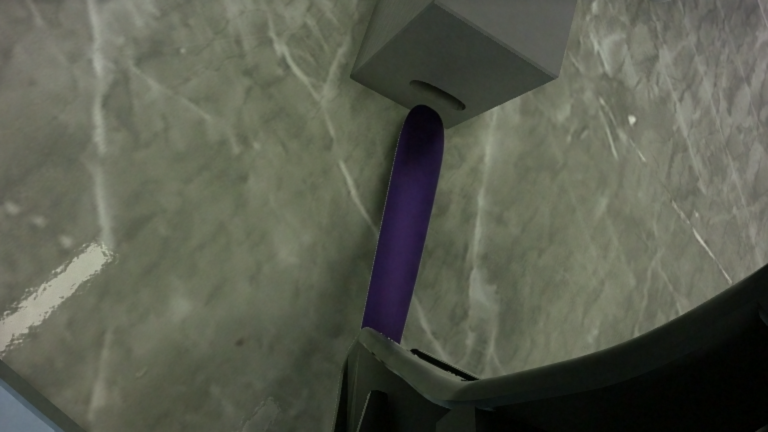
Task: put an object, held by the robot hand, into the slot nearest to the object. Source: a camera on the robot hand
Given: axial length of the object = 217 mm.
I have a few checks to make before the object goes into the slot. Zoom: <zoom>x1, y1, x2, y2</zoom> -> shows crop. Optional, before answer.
<zoom>270, 40, 490, 260</zoom>
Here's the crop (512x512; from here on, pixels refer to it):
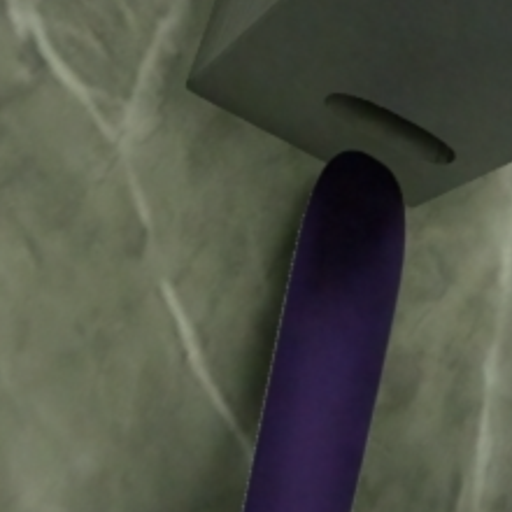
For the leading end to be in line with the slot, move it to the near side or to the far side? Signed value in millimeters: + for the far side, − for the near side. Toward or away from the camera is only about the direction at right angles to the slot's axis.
-2.6
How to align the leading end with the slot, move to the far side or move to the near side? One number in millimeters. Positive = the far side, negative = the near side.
-2.6
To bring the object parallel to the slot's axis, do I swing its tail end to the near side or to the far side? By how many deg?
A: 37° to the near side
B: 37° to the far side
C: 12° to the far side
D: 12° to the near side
C
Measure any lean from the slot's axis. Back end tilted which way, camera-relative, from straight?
Toward the camera.
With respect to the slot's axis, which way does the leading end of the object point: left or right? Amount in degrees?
4° left
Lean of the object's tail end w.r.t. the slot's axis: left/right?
Right
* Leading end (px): [369, 160]
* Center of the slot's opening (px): [390, 129]
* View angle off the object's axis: 51°
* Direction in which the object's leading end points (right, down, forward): [0.21, -0.87, 0.45]
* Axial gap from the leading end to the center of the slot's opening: 4.6 mm
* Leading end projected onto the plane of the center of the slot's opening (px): [378, 134]
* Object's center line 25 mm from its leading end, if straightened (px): [324, 309]
